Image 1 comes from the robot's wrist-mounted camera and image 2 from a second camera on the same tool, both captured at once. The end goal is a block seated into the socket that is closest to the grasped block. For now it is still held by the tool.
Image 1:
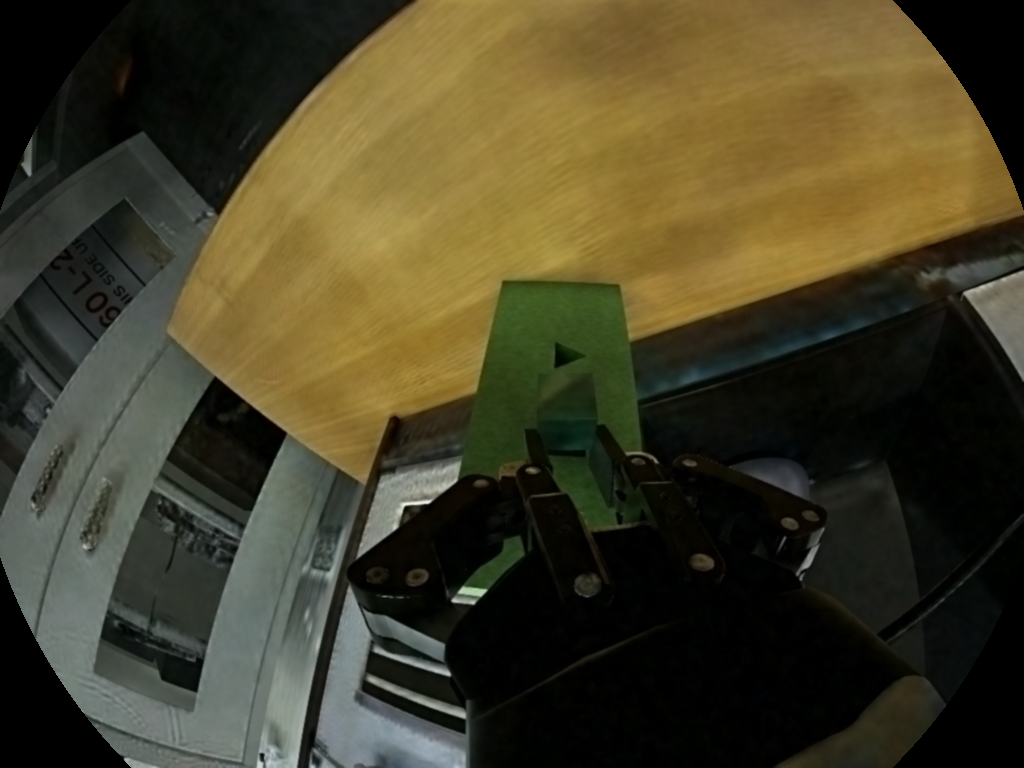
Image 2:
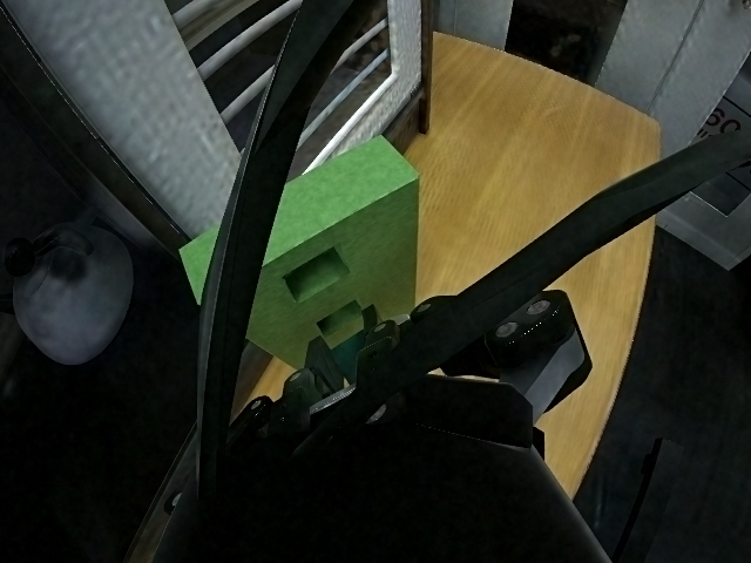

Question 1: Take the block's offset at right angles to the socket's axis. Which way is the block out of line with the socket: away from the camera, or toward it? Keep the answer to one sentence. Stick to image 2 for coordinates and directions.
It is out of line toward the camera.

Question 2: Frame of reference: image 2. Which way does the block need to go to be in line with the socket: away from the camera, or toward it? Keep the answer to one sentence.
It needs to go away from the camera.

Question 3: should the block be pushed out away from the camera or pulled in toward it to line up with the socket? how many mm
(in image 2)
pushed out away from the camera, 8.6 mm
